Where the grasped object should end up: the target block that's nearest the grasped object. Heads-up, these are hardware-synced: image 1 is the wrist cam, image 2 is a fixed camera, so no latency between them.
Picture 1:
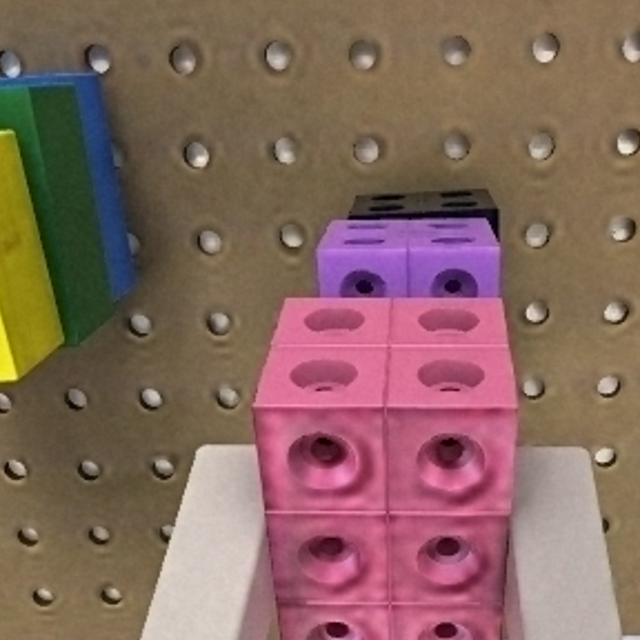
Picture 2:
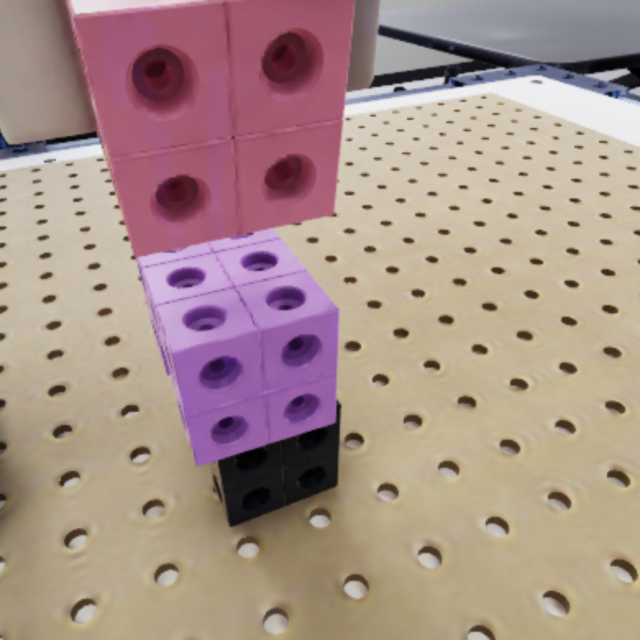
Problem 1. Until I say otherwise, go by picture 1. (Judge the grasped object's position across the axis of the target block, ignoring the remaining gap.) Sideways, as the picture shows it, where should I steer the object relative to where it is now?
Further right
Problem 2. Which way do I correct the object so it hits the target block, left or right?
right
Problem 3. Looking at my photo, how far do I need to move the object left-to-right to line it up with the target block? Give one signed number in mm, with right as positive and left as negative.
+3 mm
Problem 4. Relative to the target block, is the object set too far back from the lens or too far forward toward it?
Too far back from the lens, 2 mm.
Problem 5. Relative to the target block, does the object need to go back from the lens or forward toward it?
Forward toward the lens, 2 mm.
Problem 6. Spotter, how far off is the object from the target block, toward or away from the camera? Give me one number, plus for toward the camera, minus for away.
-2 mm
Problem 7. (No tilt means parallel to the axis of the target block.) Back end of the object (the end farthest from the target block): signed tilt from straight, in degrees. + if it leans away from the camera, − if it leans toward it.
10.3°
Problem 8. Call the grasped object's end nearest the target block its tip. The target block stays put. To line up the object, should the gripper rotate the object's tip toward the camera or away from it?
Rotate the tip 10.3° away from the camera.
